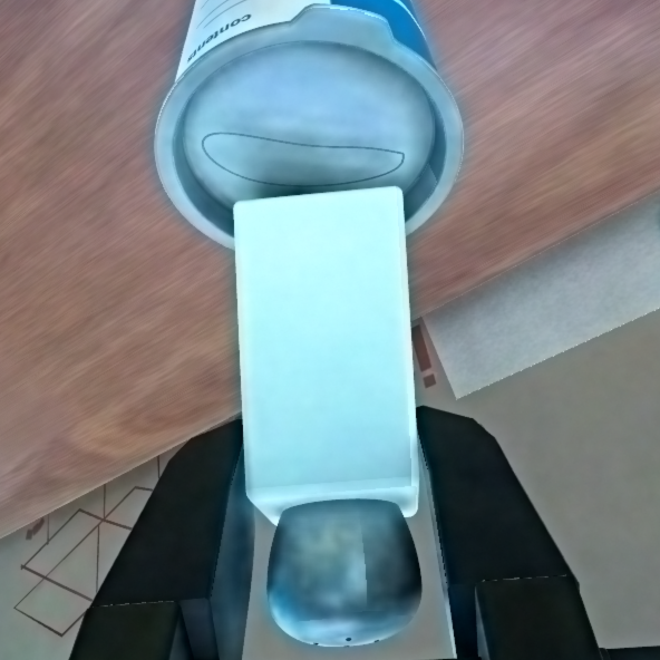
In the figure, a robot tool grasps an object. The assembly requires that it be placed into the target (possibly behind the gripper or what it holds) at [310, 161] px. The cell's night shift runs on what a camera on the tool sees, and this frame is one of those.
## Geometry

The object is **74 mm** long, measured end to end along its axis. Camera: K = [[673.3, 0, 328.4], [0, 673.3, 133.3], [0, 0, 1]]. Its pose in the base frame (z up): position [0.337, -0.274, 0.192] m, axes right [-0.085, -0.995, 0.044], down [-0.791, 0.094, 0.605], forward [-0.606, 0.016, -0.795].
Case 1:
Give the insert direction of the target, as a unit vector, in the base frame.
[0.00, 0.00, -1.00]

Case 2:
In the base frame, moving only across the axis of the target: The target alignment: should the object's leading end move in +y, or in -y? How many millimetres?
+y, 1.4 mm

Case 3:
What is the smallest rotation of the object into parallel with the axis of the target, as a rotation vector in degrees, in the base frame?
[1, 14, 0]

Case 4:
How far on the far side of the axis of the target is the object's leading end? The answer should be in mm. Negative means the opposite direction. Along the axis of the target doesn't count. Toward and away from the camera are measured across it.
17.4

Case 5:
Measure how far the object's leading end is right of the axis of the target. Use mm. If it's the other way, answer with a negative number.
2.4

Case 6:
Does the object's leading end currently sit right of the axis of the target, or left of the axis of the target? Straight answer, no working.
Right

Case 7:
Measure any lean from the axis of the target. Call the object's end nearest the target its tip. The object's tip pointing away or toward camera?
toward

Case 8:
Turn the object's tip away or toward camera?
away

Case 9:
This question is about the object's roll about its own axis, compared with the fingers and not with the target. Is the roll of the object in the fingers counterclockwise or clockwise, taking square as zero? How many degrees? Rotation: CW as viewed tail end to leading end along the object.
0°

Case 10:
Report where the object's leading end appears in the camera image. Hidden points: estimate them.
[325, 234]

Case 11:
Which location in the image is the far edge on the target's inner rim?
[315, 254]

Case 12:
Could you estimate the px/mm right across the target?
4.6

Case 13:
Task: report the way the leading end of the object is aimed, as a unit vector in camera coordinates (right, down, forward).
[-0.05, -0.78, 0.62]

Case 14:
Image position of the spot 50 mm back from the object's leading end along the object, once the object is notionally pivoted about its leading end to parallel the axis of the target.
[337, 452]

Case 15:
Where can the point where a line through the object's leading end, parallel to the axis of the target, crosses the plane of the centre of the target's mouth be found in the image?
[324, 218]
